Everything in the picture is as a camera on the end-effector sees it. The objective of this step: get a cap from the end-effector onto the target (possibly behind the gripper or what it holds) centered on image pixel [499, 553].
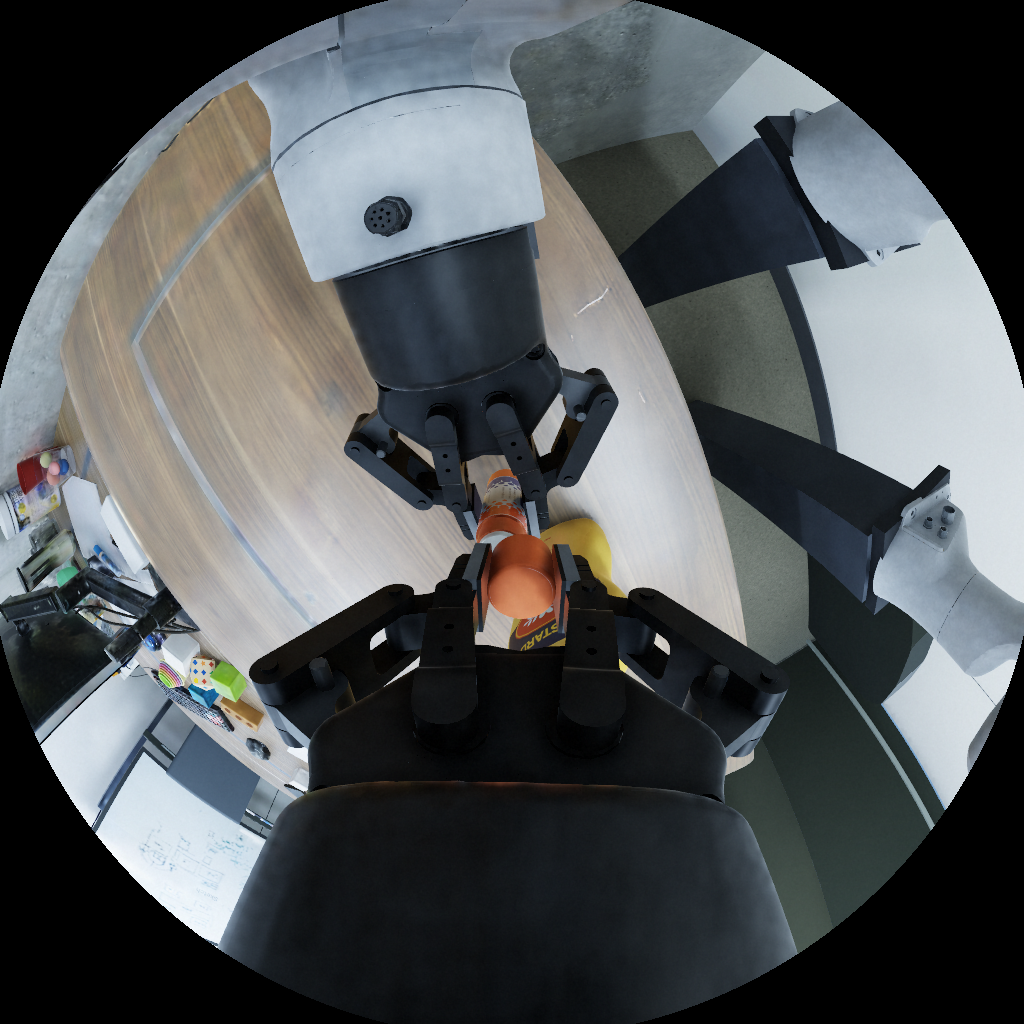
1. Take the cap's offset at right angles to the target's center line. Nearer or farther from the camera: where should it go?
farther
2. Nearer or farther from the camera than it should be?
nearer
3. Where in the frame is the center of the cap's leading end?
(521, 561)
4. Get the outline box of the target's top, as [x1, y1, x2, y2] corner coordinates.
[477, 533, 522, 573]
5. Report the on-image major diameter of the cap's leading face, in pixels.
61 px
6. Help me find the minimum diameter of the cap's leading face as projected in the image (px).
52 px
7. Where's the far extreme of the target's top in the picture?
(499, 573)
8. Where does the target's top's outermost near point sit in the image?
(500, 533)
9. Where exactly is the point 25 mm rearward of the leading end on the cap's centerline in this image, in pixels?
(521, 594)
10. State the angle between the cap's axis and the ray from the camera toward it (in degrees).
32°
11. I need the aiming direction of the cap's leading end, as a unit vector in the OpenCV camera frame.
[0.03, -0.41, 0.91]
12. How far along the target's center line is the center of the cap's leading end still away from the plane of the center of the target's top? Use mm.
16 mm
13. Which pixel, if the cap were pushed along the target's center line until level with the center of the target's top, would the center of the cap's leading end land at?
(521, 544)
